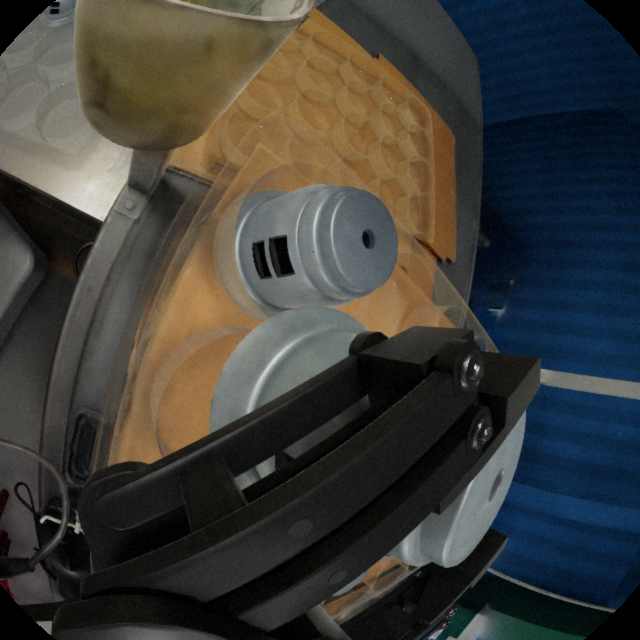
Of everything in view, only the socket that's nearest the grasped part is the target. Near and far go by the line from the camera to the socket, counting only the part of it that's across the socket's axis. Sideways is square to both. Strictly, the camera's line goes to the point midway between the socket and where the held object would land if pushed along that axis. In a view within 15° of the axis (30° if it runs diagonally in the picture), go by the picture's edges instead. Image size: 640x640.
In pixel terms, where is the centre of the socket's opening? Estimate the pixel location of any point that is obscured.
x=251, y=424
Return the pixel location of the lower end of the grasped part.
x=311, y=411
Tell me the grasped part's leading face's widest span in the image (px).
203 px
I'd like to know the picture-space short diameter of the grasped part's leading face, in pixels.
164 px
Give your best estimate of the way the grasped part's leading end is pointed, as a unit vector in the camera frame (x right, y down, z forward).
[-0.60, -0.03, 0.80]
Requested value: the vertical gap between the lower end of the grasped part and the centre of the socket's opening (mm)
35.8 mm
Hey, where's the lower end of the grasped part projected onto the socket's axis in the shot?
x=288, y=455
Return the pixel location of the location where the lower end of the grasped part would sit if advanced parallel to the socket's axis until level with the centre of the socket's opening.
x=270, y=389
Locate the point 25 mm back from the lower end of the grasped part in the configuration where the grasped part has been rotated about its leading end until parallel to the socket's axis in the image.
x=352, y=432
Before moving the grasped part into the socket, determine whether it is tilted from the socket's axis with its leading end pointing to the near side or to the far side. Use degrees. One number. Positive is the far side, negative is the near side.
+4.8
